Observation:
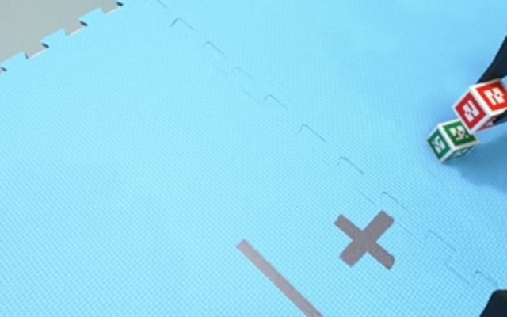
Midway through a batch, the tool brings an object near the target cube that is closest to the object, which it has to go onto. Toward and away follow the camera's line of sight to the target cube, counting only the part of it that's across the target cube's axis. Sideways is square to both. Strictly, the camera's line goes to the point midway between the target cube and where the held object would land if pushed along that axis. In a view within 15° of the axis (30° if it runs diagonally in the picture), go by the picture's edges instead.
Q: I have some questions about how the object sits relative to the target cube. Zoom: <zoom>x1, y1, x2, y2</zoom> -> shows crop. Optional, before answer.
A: <zoom>380, 70, 490, 180</zoom>
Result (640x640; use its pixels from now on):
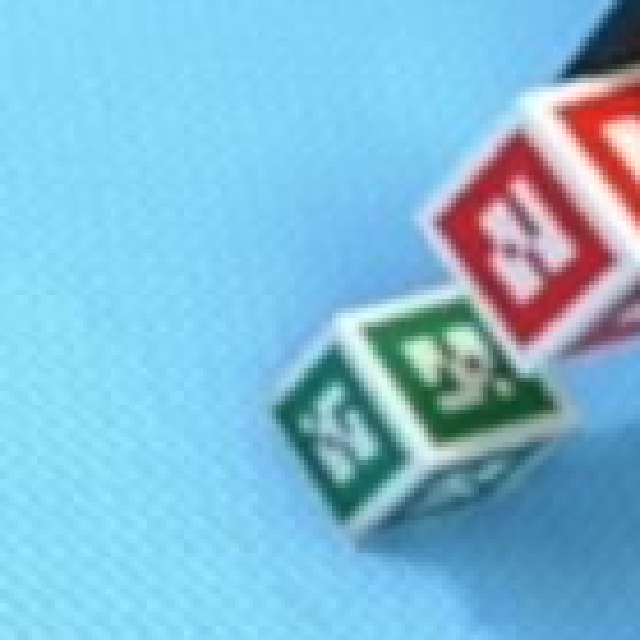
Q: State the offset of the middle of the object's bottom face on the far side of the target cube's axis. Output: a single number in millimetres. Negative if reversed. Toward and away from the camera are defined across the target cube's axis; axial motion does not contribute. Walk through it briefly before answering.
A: Bottom at (548, 271), target cube at (458, 368)
Gap along the axis ≈ 38.4 mm
Pushed straight on, it lands at (430, 389)
Its miss has a component of 34.4 px toward the camera
Scale that way ≈ 4.38 px/mm
Offset = 34.4 / 4.38 = 7.9 mm
Answer: -7.9
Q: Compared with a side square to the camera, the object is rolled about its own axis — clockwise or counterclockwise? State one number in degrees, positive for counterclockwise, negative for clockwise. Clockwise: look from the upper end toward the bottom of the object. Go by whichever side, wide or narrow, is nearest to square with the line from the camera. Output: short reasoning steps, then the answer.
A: Across its bottom, its midline runs from (493, 194) to (605, 352)
Square to the camera, that would run from (466, 209) to (633, 336)
So it's rolled about 22° clockwise
Answer: -22
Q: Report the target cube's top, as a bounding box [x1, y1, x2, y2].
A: [333, 273, 585, 467]
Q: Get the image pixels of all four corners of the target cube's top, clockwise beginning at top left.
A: (333, 316), (485, 273), (585, 420), (429, 467)
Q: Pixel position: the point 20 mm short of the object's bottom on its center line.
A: (620, 201)
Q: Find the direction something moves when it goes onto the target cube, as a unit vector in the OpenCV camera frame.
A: [-0.04, 0.46, 0.89]
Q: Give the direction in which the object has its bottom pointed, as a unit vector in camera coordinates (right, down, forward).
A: [-0.05, 0.45, 0.89]
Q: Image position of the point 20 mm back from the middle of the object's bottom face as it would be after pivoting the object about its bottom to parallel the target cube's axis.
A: (619, 201)
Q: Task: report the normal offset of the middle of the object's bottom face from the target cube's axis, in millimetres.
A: 7.9 mm
